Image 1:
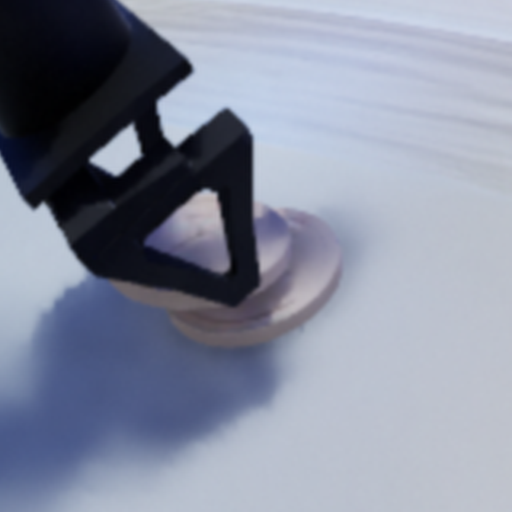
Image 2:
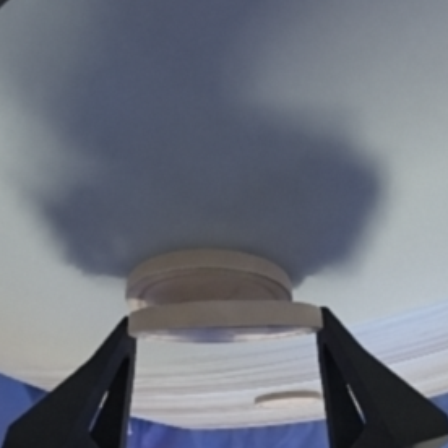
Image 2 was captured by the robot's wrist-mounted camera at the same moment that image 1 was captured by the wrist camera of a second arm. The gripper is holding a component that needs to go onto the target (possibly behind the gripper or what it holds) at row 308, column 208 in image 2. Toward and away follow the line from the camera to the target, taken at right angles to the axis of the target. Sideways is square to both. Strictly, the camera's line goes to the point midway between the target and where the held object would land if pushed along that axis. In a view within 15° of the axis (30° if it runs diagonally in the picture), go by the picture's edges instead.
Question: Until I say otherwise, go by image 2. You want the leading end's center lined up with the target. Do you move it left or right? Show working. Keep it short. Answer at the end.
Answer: Leading end at (224, 316), target at (208, 308)
Gap along the axis ≈ 11.7 mm
Pushed straight on, it lands at (225, 291)
Its miss has a component of 16.1 px right
Scale that way ≈ 2.23 px/mm
Offset = 16.1 / 2.23 = 7.2 mm
Answer: Left

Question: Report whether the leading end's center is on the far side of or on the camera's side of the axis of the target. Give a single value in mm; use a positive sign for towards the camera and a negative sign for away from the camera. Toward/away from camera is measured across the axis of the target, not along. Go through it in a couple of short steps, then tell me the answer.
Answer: Image 2: leading end at (224, 316), target at (208, 308)
Image 1: leading end at (197, 255), target at (249, 265)
Let g be the gap along the axis, d the offset away from image 2's camera, and s the offset to the right in image 2
s ≈ 7.2 mm
In image 2 it looks 3.3 mm out along the axis: 0.92 g + 0.4 d - 0.01 s = 3.3
In image 1 it looks -19.4 mm across the axis (right is positive): 0.97 d - 0.22 s = -19.4
Solving: g = 11.7 mm, d = -18.4 mm
Answer: +18.4

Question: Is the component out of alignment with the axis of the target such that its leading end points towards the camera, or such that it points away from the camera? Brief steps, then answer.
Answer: If it were straight, the component would be seen about 68° from end-on
It's seen about 82° from end-on
Its back end leans 82 - 68 = 14° away from the camera, so its leading end points towards the camera
Answer: Towards
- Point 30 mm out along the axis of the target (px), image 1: (232, 209)
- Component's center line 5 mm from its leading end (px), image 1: (197, 245)
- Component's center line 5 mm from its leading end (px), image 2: (225, 328)
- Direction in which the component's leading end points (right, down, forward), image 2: [0.00, -0.90, 0.44]
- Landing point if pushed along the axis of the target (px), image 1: (205, 276)

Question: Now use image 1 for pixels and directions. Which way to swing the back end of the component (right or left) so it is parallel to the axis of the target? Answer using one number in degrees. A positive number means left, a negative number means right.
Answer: +14

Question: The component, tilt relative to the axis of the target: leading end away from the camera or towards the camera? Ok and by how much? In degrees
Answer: Towards, 5 degrees

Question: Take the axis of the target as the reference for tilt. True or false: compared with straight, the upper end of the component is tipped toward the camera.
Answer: False
